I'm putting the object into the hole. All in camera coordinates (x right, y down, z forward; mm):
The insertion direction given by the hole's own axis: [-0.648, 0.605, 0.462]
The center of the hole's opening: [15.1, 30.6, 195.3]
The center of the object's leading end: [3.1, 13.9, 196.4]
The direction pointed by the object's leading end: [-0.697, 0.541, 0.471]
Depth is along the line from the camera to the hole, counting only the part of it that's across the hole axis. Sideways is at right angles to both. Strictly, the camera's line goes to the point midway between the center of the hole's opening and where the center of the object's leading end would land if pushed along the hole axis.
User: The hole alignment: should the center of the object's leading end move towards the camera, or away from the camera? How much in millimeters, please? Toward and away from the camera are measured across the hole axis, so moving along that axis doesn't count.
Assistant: away, 0.5 mm
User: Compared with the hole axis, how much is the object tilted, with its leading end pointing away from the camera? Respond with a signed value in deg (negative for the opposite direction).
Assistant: 0
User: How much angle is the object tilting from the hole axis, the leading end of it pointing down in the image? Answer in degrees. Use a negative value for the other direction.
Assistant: -5
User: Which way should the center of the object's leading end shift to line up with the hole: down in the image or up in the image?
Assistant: down
